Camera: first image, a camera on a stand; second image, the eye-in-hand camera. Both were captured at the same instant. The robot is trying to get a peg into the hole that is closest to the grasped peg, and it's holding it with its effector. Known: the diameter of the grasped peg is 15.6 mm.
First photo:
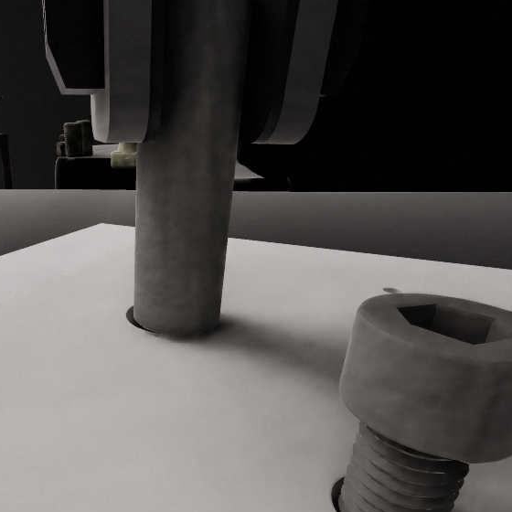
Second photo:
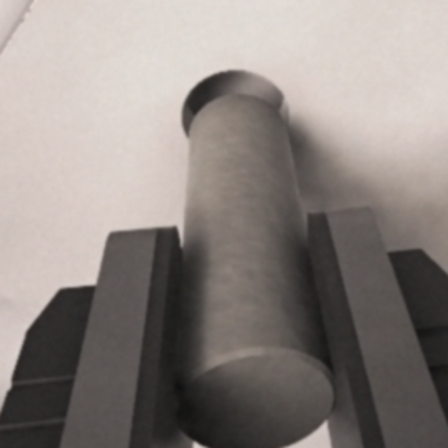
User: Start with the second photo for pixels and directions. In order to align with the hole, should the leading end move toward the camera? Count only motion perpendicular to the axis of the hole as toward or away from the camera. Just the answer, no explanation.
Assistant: yes
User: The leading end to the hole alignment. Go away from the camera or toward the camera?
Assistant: toward
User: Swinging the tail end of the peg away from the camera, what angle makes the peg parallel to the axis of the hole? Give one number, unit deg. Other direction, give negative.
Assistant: 1
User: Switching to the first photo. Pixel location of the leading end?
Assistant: (175, 318)
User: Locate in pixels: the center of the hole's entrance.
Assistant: (170, 314)
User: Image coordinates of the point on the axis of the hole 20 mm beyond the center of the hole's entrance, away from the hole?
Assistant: (175, 207)
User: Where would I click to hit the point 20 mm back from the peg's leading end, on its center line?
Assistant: (182, 207)
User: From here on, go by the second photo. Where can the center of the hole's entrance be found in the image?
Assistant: (236, 118)
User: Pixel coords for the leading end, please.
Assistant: (238, 135)
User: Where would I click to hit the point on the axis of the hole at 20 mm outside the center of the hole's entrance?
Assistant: (238, 196)
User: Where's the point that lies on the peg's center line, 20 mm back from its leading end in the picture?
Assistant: (243, 213)
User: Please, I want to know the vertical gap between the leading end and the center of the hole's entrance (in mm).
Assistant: 0.4
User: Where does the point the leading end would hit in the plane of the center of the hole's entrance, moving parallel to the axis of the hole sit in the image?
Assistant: (238, 134)
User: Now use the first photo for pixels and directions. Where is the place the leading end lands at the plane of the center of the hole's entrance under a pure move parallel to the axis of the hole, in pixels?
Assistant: (175, 320)
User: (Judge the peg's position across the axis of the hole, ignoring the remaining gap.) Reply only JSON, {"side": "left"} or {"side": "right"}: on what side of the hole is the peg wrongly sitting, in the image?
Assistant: {"side": "right"}
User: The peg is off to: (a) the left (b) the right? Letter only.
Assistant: b
